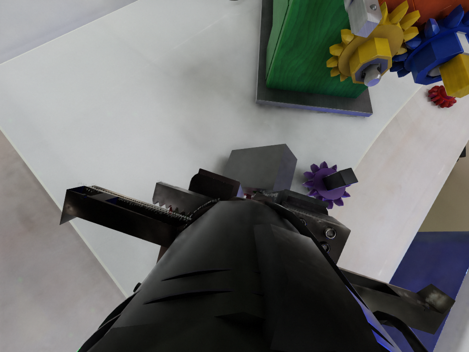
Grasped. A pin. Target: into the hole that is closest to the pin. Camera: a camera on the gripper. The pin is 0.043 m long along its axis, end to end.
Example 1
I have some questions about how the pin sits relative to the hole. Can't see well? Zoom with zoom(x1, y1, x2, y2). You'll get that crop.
zoom(200, 160, 300, 260)
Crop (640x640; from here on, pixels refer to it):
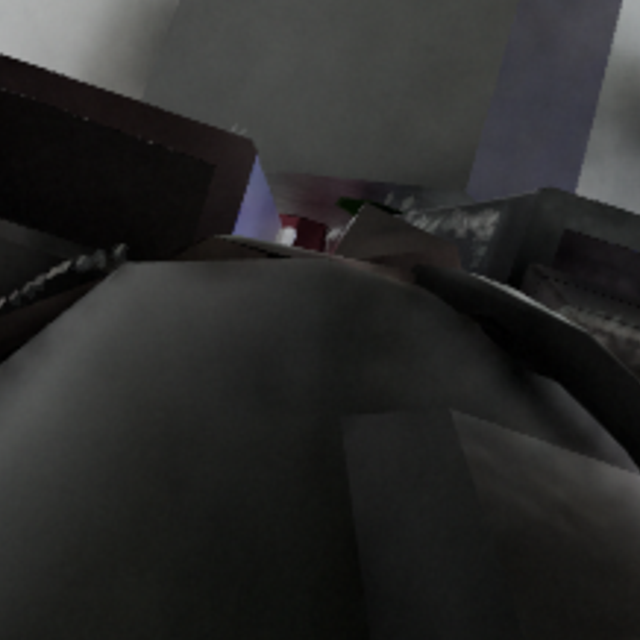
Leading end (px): [308, 224]
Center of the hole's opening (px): [380, 215]
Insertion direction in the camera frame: [0.33, -0.90, 0.29]
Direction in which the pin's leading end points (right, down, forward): [0.31, -0.92, 0.24]
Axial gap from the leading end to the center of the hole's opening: 2 mm
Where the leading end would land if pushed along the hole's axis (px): [311, 213]
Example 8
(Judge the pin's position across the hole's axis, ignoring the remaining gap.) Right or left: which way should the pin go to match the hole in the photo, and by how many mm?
Right, 10 mm
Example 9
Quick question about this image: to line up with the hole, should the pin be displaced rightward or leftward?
It should be displaced rightward.
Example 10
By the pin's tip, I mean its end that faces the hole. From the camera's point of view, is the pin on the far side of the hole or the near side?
The far side
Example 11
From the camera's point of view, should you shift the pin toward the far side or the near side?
The near side
